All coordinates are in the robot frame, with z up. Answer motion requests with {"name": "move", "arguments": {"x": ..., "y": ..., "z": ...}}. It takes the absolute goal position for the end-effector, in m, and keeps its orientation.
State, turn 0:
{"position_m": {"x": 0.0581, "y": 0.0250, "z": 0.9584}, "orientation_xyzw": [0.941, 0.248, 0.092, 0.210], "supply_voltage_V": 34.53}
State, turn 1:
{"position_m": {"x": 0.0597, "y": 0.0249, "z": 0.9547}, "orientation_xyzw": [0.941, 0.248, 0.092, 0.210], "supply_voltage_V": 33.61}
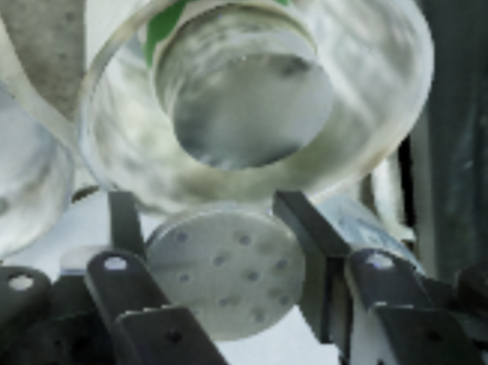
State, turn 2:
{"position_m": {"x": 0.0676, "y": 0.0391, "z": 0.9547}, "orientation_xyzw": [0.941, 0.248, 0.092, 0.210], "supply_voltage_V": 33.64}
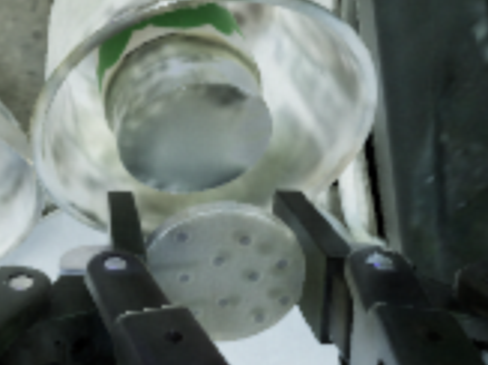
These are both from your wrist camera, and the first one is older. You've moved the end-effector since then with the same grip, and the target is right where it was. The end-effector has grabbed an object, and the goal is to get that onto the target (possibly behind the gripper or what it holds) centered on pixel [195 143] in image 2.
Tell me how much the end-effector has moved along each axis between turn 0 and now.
{"x": 0.0095, "y": 0.0141, "z": -0.0037}

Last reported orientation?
[0.941, 0.248, 0.092, 0.210]

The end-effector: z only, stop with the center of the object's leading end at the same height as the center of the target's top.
{"name": "move", "arguments": {"x": 0.0676, "y": 0.0391, "z": 0.9263}}
